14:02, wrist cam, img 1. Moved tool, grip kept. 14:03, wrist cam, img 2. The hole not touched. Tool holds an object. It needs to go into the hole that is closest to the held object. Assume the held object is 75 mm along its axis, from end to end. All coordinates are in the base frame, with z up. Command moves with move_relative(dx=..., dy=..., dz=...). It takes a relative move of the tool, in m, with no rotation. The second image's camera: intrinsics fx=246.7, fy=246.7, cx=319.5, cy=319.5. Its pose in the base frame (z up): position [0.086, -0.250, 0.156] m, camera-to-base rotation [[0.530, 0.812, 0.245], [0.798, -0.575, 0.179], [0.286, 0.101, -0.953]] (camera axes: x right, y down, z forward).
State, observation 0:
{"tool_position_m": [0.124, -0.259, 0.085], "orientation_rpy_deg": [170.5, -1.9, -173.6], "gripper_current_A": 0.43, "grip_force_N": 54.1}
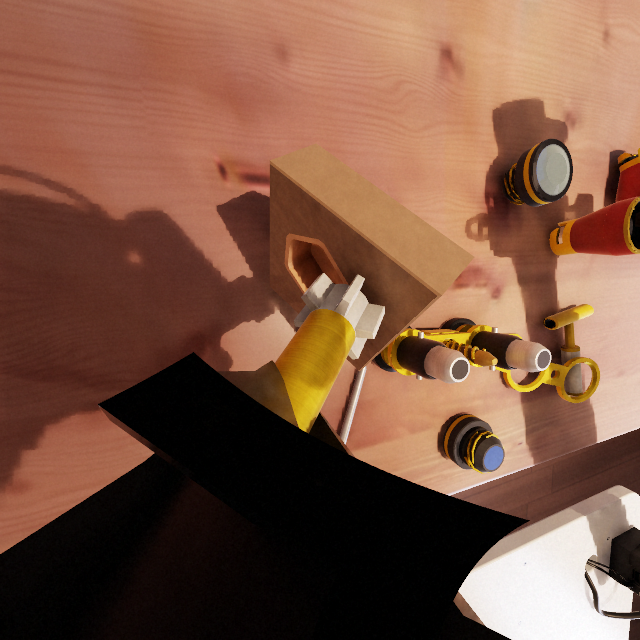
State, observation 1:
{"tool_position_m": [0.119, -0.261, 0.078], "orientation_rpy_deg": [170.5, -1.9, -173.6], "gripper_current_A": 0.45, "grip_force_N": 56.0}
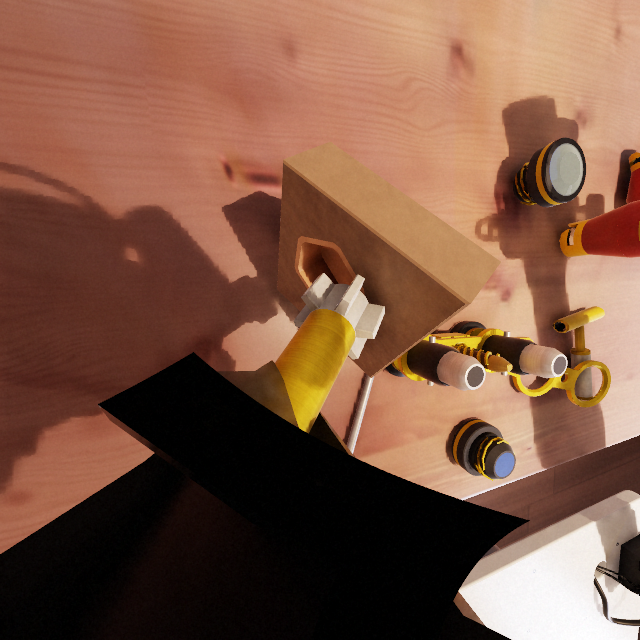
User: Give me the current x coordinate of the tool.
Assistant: 0.119 m

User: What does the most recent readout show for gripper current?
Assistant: 0.45 A

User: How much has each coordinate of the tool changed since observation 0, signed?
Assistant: [-0.005, -0.002, -0.007]

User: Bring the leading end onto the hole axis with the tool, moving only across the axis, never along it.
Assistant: move_relative(dx=-0.012, dy=-0.004, dz=-0.014)
